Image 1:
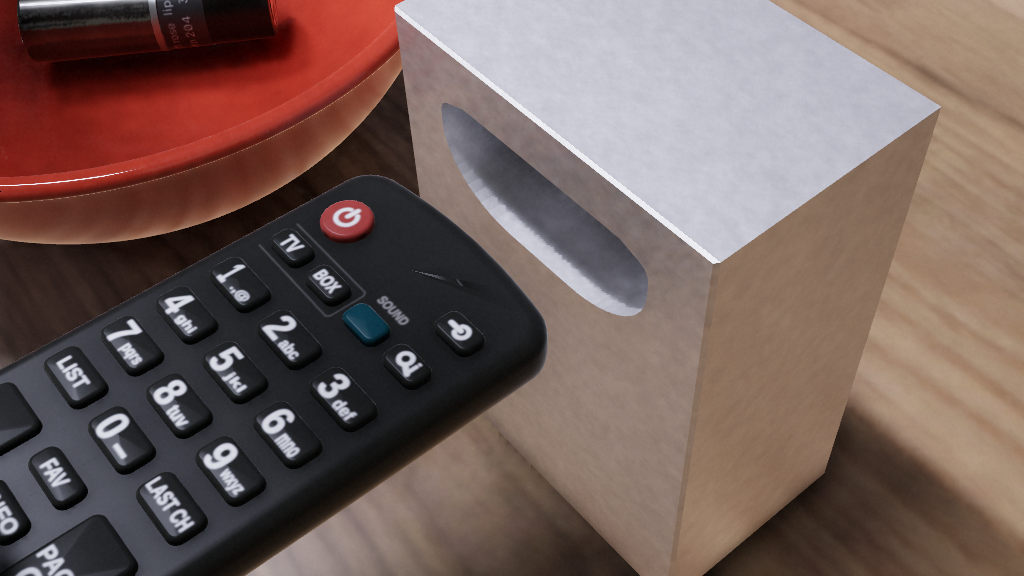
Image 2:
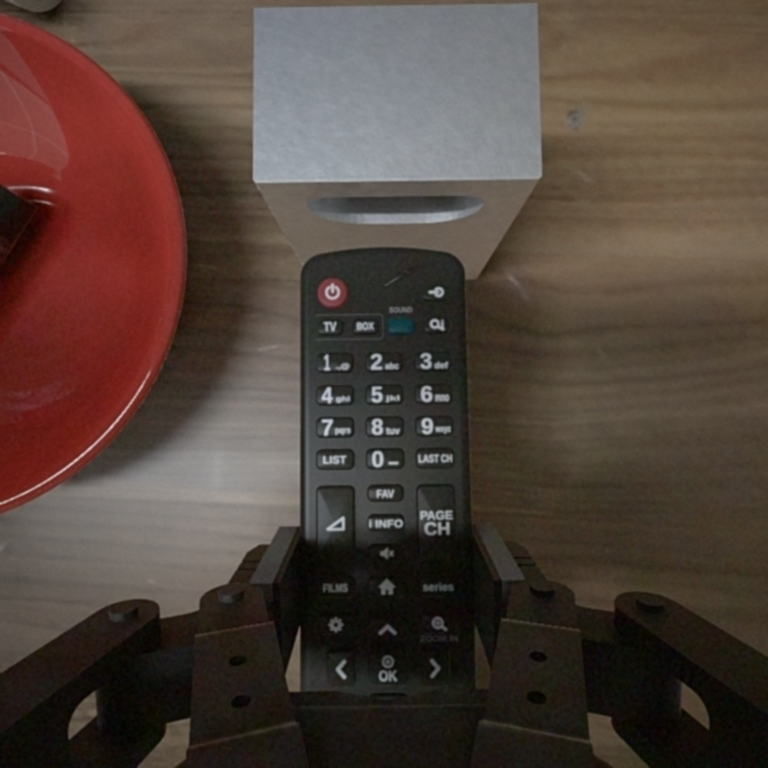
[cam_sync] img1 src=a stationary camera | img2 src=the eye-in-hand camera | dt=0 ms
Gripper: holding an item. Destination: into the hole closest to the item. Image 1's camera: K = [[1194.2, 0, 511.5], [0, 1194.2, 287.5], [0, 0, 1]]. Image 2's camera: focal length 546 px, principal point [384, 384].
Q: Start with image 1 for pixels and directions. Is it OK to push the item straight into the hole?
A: No. Move the item 6.7 mm closer to the camera. Then push it straight in.
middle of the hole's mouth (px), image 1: [538, 217]
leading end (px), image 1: [476, 260]
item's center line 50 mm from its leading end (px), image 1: [186, 448]
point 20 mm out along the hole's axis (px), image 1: [430, 285]
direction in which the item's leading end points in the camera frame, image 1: [0.77, -0.52, 0.38]
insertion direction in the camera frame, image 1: [0.77, -0.51, 0.38]
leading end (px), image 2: [382, 251]
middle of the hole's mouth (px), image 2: [395, 210]
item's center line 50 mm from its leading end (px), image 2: [385, 431]
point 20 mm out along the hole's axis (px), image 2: [395, 284]
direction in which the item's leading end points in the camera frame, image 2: [-0.01, -1.00, 0.05]
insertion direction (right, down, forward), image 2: [-0.01, -1.00, 0.06]
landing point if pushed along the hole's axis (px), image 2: [382, 218]
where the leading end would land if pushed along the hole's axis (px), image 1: [524, 230]
